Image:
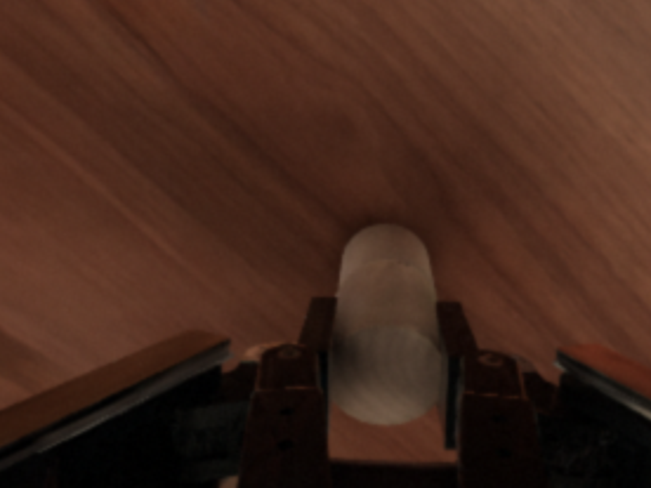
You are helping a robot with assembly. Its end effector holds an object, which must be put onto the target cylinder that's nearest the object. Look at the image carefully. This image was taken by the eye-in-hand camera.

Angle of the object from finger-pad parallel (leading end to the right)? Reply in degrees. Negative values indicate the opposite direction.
0
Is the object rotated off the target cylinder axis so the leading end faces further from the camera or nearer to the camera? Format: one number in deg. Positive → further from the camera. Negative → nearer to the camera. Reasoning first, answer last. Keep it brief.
If it were straight, the object would be seen about 29° from end-on
It's seen about 32° from end-on
Its back end leans 32 - 29 = 3° further from the camera, so its leading end points nearer to the camera
Final answer: -3
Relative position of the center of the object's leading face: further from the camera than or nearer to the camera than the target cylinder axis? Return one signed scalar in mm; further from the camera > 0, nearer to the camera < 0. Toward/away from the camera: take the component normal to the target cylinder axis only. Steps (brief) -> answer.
Leading end at x=386, y=306, target cylinder at x=387, y=306
Gap along the axis ≈ 4.3 mm
Pushed straight on, it lands at x=385, y=298
Its miss has a component of 8.2 px nearer to the camera
Scale that way ≈ 3.15 px/mm
Offset = 8.2 / 3.15 = 2.6 mm
Final answer: -2.6
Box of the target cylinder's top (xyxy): [336, 261, 437, 351]
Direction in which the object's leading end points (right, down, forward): [0.03, -0.34, 0.94]
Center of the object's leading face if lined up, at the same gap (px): x=387, y=314
